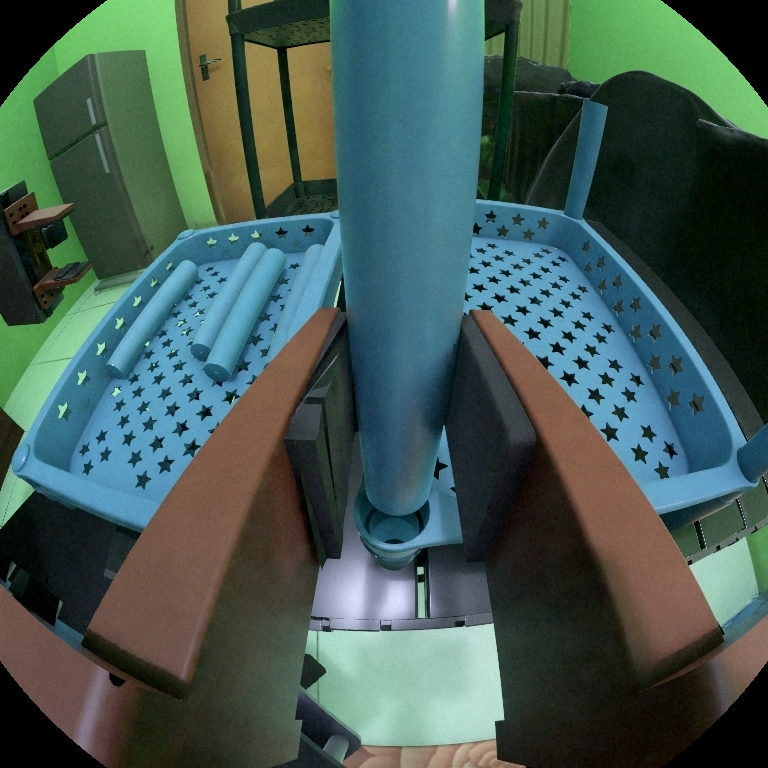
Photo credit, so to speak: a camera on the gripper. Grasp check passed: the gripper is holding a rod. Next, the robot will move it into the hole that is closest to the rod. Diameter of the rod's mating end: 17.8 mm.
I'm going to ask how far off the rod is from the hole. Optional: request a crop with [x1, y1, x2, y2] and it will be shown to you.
[270, 230, 590, 550]
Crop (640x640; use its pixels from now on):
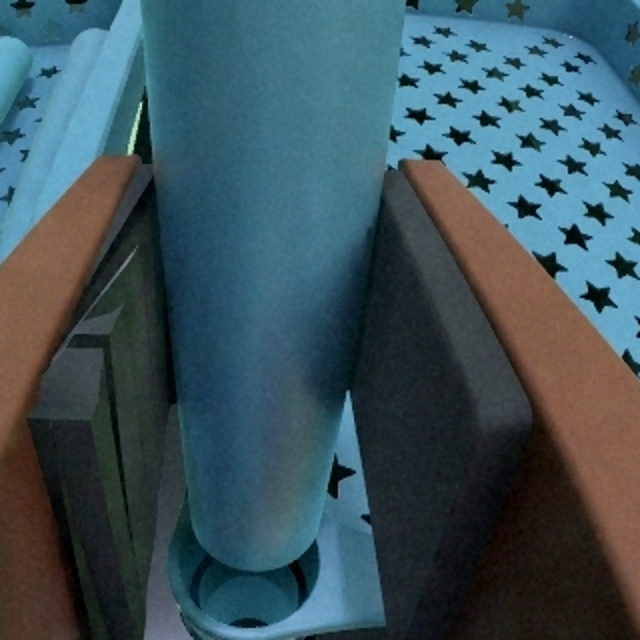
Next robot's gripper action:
Tilt the rod's upper end 11 deg toward the camera, pivoting on its leading end. Shift the rod 0.7 mm left and 5.1 mm toward the camera. Then guide it straight in.
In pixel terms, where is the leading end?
x=255, y=520
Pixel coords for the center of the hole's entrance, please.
x=249, y=560
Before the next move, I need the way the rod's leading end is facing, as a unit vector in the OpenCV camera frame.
[0.01, 0.78, 0.62]
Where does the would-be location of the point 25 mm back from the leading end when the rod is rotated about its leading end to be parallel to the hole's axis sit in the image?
x=258, y=433
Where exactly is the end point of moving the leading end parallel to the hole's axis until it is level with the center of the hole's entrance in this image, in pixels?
x=255, y=527
